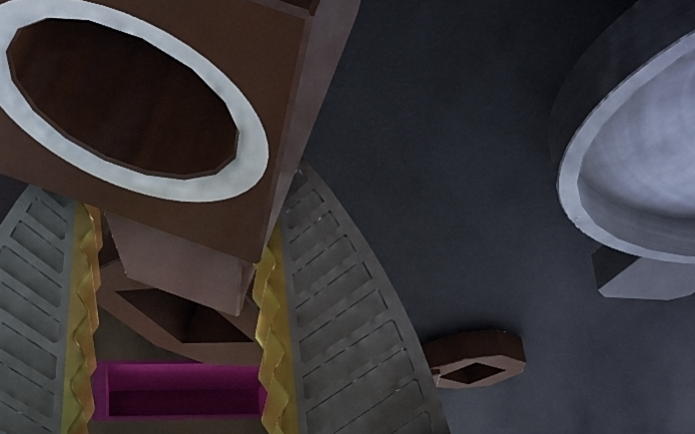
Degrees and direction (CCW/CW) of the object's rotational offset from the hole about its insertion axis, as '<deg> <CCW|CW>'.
22 CW
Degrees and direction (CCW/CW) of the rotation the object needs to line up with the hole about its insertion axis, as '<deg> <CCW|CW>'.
22 CCW
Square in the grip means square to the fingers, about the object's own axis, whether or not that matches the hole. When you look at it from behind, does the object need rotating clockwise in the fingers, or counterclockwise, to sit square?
counterclockwise
